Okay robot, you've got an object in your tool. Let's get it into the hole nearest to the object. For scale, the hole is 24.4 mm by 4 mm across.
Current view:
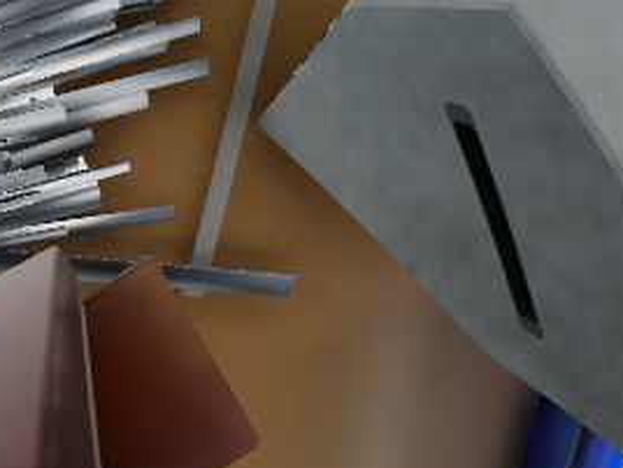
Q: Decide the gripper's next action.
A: Roll the object 10° clockwise, as seen from its tail end. Move the object 0.51 cm down in the image and 0.15 cm towards the camera. Then guide it straight in.
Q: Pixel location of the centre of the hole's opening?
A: [499, 227]
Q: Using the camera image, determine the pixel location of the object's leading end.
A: [209, 351]
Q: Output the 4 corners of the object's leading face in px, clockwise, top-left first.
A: [149, 251], [152, 255], [266, 445], [260, 437]
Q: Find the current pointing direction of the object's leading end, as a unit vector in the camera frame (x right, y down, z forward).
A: [0.85, -0.52, -0.01]
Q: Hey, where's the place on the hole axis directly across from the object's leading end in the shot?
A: [237, 396]
